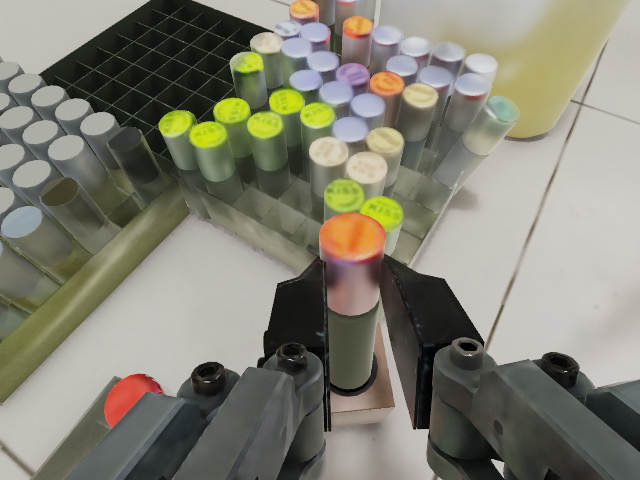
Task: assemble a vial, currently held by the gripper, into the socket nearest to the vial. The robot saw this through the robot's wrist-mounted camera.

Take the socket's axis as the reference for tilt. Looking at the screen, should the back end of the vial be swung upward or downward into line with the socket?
downward

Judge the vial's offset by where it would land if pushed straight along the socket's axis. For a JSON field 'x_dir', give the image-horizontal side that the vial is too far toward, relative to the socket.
left

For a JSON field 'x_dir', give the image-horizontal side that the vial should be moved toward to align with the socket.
right

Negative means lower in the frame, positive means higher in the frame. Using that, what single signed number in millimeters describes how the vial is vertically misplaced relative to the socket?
-3.8 mm

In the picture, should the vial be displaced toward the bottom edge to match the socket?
No
